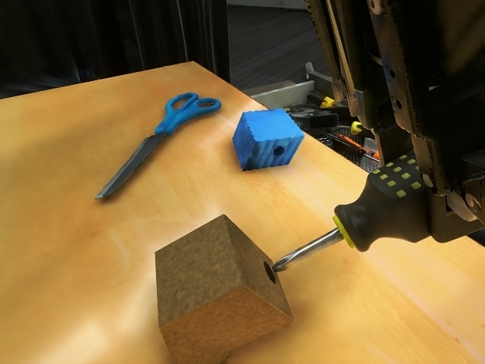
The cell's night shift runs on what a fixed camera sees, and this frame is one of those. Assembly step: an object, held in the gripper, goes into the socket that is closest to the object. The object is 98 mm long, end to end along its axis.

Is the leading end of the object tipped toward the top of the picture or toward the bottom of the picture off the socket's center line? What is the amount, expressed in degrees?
1° down

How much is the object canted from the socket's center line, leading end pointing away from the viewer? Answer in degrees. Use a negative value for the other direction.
0

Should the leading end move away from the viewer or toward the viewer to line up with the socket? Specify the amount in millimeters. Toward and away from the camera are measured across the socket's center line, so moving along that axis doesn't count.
0 mm

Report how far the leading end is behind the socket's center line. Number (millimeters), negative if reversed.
0

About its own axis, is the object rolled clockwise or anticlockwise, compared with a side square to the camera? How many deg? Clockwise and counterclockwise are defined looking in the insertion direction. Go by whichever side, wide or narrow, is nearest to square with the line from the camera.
Hard to tell from this view: somewhere between 59° clockwise and 22° clockwise. I'd look again from closer, or from another side.

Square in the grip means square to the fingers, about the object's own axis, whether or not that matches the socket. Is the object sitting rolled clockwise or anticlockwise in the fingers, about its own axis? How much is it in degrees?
Can't tell exactly from this view: somewhere between 22° clockwise and 16° anticlockwise. I'd look again from closer, or from another side.

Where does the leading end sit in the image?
[273, 269]

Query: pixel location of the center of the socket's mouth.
[269, 272]

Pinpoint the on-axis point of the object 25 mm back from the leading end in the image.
[318, 245]

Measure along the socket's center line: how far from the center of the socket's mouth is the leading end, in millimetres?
2 mm

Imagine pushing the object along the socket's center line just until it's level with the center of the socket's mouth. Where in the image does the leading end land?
[269, 271]

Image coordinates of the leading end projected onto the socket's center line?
[273, 270]

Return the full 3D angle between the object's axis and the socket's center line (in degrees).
1
